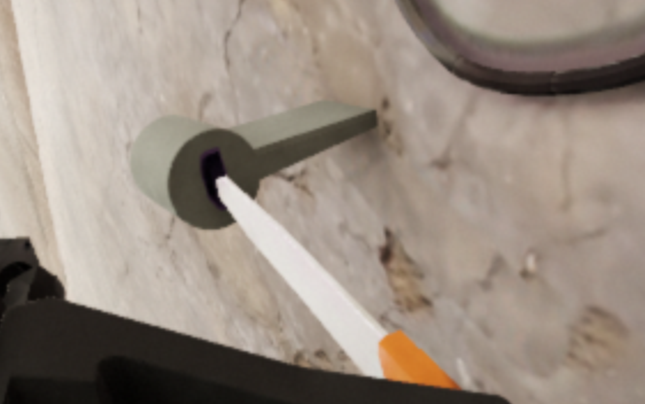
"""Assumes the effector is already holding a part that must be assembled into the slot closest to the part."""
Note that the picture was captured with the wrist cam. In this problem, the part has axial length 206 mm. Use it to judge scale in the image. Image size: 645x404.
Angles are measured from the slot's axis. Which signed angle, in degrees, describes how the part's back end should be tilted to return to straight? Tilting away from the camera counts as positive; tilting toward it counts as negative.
+3°
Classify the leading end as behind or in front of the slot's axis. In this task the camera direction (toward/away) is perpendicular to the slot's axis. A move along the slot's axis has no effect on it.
in front
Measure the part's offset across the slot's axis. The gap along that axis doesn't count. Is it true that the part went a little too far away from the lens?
No
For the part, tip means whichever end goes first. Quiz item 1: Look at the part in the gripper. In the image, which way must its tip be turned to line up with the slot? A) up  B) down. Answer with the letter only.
B
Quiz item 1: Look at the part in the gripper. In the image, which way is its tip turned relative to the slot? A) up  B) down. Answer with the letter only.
A
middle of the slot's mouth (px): (216,180)
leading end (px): (219,187)
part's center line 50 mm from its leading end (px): (280,256)
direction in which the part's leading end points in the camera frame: [-0.43, -0.45, 0.78]
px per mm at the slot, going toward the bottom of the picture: 2.9
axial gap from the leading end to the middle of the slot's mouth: 12.6 mm
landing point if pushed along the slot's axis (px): (203,179)
